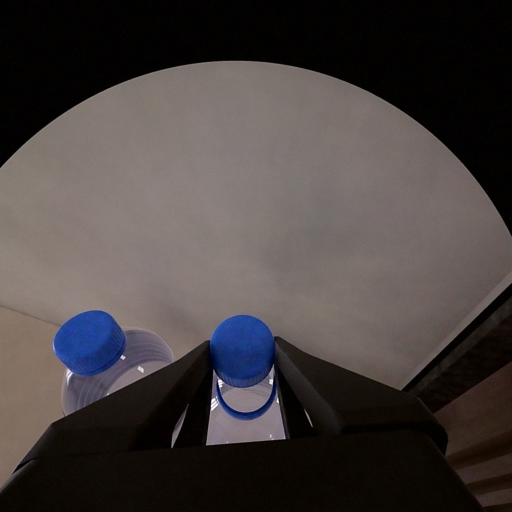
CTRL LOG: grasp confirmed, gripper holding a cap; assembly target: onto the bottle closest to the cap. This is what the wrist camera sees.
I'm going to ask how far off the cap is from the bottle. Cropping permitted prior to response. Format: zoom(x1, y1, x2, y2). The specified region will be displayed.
zoom(190, 310, 330, 450)
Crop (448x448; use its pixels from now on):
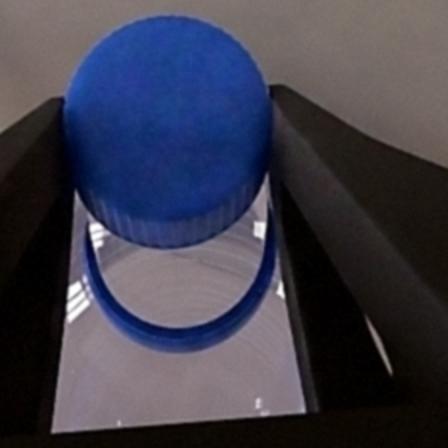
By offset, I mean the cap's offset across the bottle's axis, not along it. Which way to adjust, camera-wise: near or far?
Near.
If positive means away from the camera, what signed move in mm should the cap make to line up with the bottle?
-7.6 mm
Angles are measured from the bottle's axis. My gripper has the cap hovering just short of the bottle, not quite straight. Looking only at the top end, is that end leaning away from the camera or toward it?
Toward the camera.
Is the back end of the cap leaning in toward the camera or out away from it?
toward
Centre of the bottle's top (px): (178, 204)
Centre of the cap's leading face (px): (169, 140)
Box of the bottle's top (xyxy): [88, 119, 267, 301]
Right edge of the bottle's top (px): (267, 195)
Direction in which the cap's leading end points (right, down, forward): [-0.01, 0.63, 0.77]
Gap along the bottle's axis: 4.2 mm
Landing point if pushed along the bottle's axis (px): (170, 153)
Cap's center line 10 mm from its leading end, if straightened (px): (167, 106)
